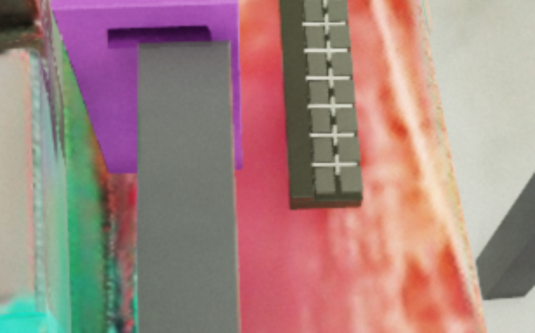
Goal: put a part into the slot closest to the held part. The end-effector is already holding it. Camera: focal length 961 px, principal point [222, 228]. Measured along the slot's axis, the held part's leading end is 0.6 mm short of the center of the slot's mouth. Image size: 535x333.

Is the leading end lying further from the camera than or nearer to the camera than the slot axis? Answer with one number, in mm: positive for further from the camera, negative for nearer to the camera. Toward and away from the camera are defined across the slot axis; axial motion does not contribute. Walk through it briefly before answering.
Leading end at [184, 44], slot at [157, 37]
Gap along the axis ≈ 0.6 mm
Pushed straight in, it lands at [184, 41]
Its miss has a component of 4.2 px further from the camera
Scale that way ≈ 2.91 px/mm
Offset = 4.2 / 2.91 = 1.4 mm
Answer: 1.4
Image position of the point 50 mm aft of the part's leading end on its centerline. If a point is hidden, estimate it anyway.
[188, 305]
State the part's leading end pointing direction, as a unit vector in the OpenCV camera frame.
[-0.03, -0.93, 0.36]
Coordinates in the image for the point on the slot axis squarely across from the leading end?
[157, 39]
